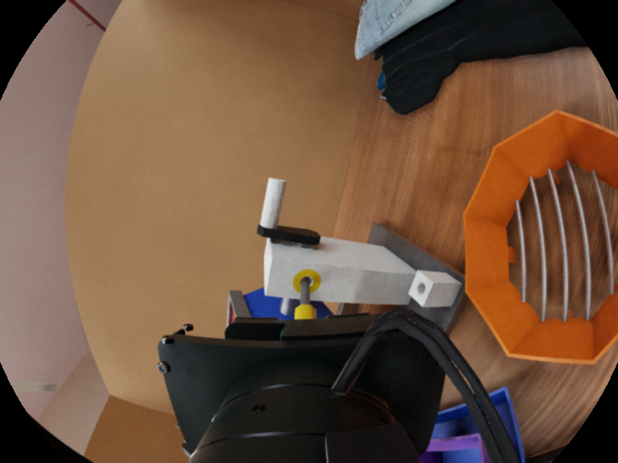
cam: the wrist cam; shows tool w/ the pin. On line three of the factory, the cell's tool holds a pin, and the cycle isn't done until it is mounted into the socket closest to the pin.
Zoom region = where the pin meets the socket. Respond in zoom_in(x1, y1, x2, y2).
zoom_in(250, 240, 350, 340)
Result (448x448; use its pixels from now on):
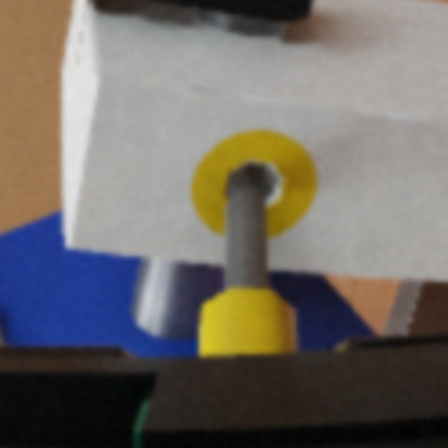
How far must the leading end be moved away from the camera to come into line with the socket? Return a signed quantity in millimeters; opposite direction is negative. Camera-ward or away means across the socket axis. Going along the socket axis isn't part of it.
0.6
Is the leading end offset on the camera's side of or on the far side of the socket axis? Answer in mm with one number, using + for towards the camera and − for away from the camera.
0.6
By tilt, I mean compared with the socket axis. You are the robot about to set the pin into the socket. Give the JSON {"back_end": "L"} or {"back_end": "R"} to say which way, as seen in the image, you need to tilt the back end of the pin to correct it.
{"back_end": "R"}
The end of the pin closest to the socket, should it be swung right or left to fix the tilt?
It should be swung left.
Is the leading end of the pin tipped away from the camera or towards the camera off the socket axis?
towards
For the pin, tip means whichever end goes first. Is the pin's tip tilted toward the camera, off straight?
Yes.
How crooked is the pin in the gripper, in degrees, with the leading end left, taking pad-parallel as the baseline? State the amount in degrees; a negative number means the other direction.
-0.3
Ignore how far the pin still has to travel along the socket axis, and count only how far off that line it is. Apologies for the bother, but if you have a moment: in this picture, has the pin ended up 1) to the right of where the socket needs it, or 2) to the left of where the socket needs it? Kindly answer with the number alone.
2
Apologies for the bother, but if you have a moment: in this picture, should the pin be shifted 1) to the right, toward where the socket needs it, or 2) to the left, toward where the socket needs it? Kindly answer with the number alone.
1
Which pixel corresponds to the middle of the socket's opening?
(254, 187)
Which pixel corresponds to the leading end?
(245, 191)
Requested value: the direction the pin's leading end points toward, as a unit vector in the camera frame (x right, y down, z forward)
[-0.02, -0.44, 0.90]
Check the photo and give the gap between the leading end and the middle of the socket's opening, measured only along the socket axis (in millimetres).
1.2 mm
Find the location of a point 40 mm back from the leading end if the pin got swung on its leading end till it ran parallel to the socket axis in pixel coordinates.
(285, 304)
